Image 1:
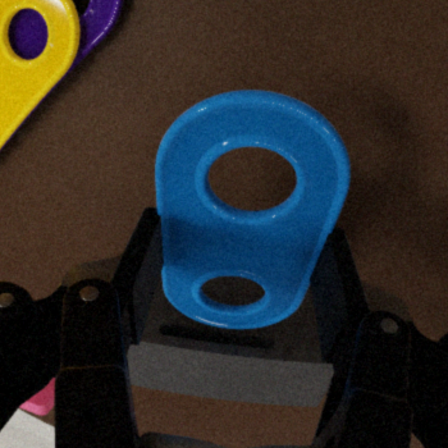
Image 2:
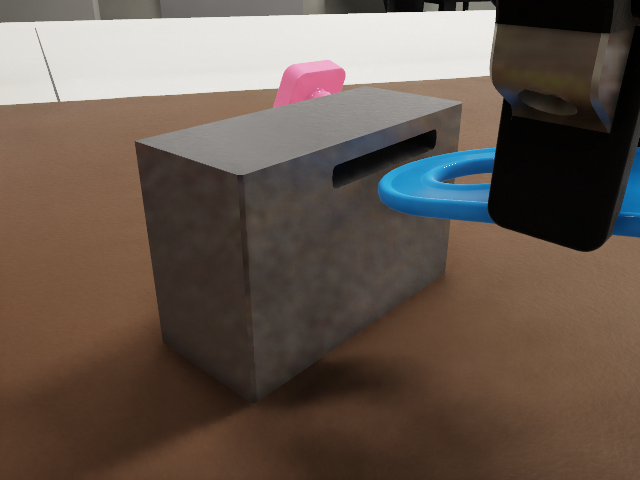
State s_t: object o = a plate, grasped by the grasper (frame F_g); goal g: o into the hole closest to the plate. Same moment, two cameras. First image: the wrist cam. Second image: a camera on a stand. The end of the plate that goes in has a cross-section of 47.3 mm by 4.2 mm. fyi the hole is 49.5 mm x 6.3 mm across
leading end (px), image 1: (227, 325)
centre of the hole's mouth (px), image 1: (217, 337)
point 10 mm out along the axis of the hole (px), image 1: (219, 322)
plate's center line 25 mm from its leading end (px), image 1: (232, 293)
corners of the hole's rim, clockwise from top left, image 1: (161, 322), (274, 338), (274, 349), (158, 334)
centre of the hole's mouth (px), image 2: (389, 156)
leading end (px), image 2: (395, 174)
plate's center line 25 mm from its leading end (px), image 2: (479, 177)
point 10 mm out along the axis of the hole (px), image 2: (419, 163)
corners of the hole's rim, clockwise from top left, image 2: (332, 166), (437, 128), (435, 148), (332, 190)
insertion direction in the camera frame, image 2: [-0.75, -0.29, 0.60]
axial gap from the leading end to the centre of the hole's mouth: 5 mm
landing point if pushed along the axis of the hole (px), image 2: (381, 170)
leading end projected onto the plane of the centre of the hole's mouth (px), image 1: (226, 332)
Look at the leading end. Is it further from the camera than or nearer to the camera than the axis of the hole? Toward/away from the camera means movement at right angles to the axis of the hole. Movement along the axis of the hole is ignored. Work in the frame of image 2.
nearer
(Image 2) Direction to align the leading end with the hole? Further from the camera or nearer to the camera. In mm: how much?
2 mm further
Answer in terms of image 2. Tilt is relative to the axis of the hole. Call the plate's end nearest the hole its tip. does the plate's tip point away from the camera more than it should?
yes
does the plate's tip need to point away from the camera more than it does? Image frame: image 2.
no
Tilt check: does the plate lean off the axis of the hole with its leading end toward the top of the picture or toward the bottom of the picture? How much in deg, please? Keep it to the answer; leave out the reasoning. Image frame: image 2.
10 deg down
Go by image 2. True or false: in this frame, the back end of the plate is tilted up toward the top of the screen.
True
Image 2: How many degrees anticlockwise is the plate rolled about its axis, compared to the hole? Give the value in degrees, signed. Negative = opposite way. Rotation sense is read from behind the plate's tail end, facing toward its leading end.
1
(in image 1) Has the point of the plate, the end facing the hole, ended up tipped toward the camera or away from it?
Away from it
